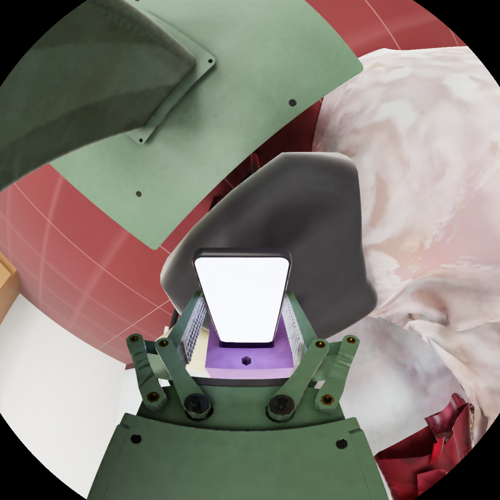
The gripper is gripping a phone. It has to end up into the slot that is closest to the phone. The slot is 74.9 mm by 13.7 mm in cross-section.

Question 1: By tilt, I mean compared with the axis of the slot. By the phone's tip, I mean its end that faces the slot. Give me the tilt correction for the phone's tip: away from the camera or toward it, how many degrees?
Toward the camera, 6°
